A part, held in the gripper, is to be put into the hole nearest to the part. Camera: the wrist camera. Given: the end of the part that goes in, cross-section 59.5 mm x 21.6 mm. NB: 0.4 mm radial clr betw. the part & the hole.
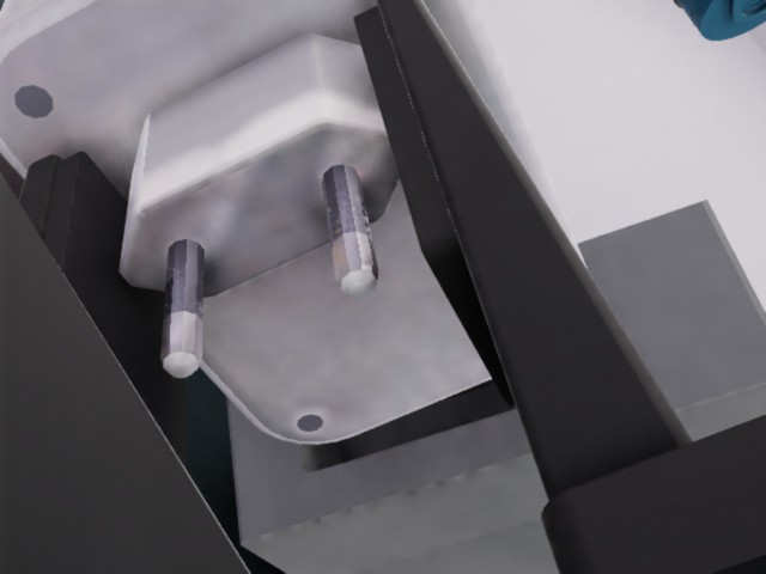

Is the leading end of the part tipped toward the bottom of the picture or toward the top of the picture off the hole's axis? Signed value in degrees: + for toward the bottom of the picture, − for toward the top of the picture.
12

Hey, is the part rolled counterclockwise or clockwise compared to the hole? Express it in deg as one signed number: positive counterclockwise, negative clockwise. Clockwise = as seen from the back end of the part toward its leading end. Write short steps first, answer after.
Across its leading end, its midline runs from (319, 407) to (556, 307)
Matched to the hole, that would run from (319, 403) to (557, 311)
So it's rolled about 2° counterclockwise
Answer: 2

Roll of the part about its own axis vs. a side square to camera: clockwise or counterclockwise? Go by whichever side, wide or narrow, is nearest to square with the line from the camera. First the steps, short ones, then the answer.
Across its leading end, its midline runs from (319, 407) to (556, 307)
Square to the camera, that would run from (325, 429) to (544, 288)
So it's rolled about 14° clockwise
Answer: Clockwise

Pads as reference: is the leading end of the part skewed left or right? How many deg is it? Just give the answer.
Right, 1°

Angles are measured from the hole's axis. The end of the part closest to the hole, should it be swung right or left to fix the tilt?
It should be swung left.

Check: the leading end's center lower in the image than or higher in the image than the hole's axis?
Lower

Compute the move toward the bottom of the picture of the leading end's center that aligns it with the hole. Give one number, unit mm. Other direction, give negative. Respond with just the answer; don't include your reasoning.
-11.3
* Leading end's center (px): (434, 359)
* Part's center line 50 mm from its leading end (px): (296, 145)
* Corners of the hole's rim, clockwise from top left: (289, 384), (546, 299), (578, 389), (303, 475)
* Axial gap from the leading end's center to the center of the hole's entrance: 33.2 mm
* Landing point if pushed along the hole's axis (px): (477, 429)
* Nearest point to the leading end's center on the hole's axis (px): (377, 312)
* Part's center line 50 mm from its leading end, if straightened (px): (334, 191)
